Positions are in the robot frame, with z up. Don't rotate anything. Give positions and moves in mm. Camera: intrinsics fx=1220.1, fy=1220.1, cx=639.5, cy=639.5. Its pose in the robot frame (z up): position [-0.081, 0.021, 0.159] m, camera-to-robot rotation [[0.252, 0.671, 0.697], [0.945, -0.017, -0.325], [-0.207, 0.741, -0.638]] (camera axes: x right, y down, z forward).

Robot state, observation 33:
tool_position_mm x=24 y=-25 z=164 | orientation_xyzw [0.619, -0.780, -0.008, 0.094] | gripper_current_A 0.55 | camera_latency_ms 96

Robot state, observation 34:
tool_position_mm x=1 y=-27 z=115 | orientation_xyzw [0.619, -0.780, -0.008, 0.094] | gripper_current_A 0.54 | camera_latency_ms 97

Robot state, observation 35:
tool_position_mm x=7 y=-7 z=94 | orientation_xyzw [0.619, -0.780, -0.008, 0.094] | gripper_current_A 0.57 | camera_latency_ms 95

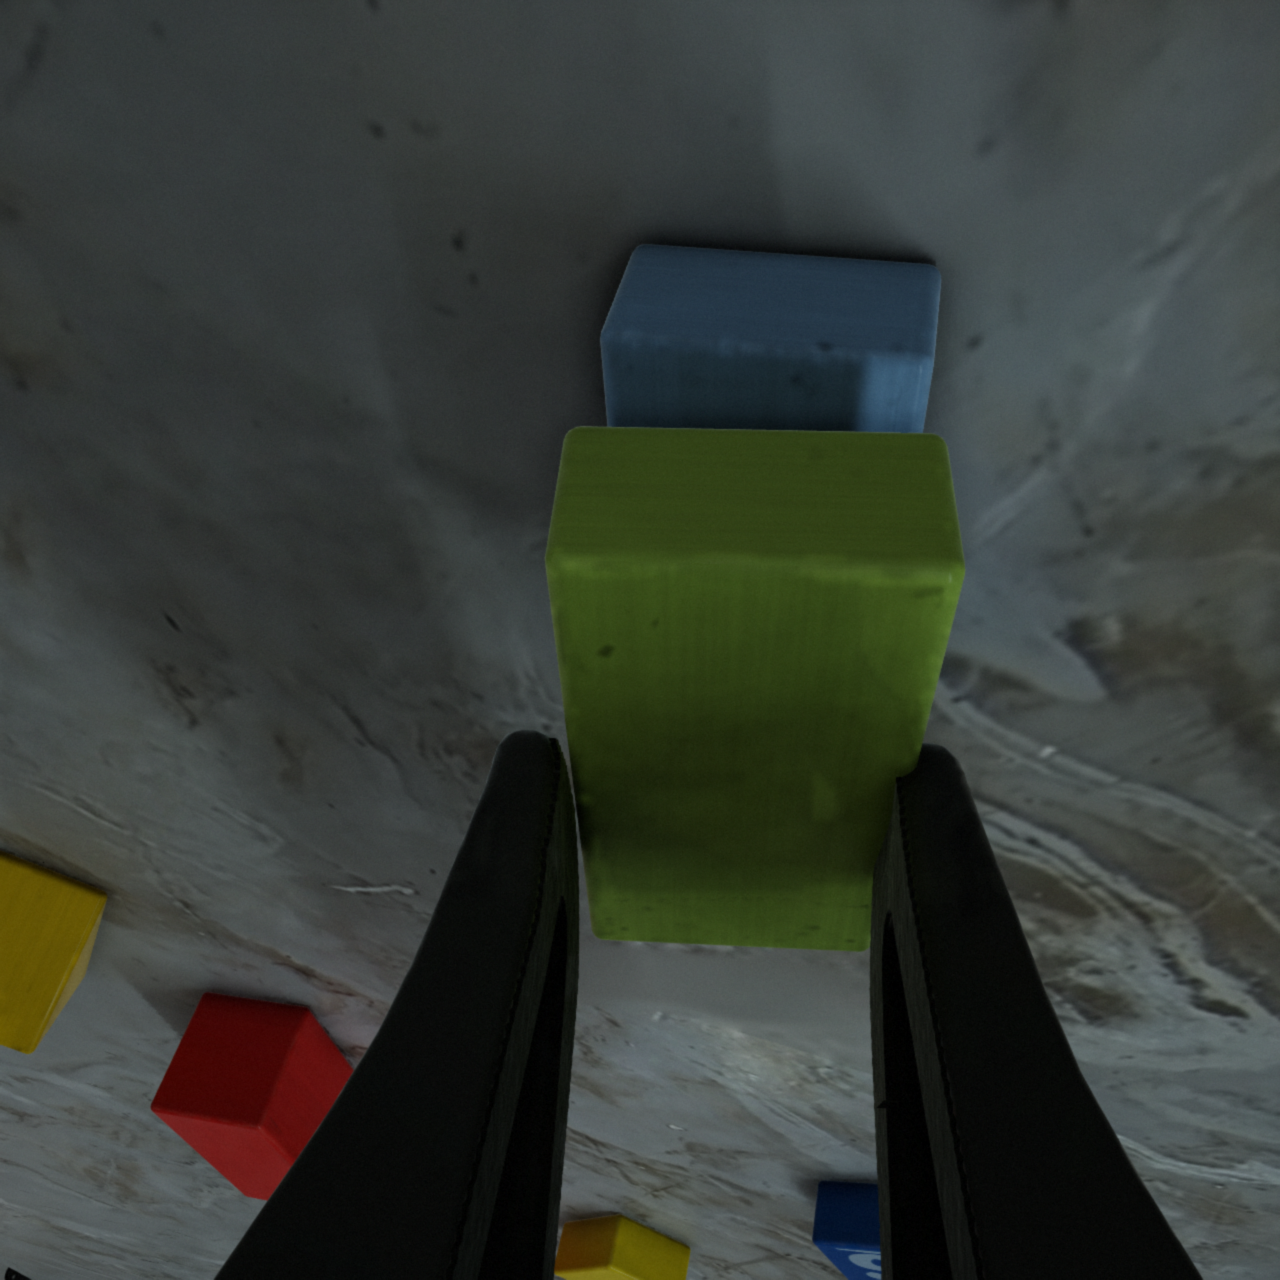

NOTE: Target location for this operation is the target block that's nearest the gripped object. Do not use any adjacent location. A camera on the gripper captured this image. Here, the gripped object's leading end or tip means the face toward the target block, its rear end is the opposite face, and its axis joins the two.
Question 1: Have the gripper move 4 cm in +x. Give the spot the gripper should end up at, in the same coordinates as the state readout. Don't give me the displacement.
x=47 y=-7 z=94

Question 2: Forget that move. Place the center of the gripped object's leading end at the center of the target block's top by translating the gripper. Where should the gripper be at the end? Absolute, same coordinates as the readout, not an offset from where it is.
x=10 y=-8 z=82

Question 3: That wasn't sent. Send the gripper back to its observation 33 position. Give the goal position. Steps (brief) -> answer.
Now at x=7 y=-7 z=94
Move by x=17 y=-18 z=70
x: 7 + 17 = 24
y: -7 - 18 = -25
z: 94 + 70 = 164
Final answer: x=24 y=-25 z=164

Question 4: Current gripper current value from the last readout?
0.57 A
